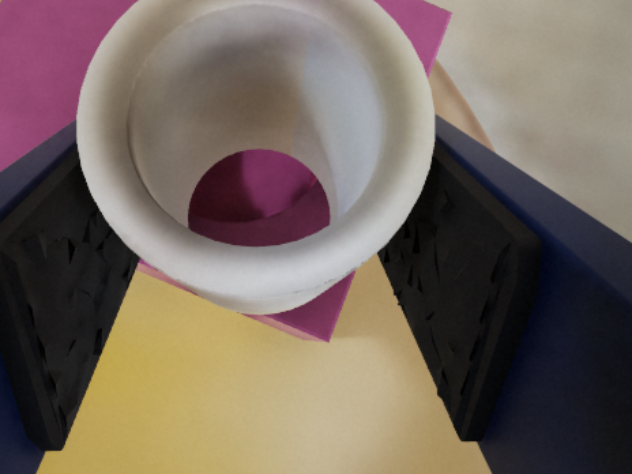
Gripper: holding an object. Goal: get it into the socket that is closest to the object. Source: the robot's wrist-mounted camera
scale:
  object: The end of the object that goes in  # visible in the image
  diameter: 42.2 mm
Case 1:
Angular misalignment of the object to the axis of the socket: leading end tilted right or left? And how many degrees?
4.4° right
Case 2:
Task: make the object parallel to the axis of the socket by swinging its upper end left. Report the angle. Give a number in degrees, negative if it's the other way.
-4.4
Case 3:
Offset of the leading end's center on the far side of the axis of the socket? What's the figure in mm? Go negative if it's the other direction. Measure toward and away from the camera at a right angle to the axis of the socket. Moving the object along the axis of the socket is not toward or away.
-21
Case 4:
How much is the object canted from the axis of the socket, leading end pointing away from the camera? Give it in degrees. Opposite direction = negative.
-0.1
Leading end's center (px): (259, 216)
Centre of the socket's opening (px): (232, 124)
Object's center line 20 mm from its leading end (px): (258, 187)
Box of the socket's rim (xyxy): [131, 34, 331, 222]
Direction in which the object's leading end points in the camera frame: [0.00, 0.19, 0.98]
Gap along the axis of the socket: 3 mm
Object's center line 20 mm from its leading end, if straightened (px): (267, 188)
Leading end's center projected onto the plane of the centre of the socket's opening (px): (258, 219)
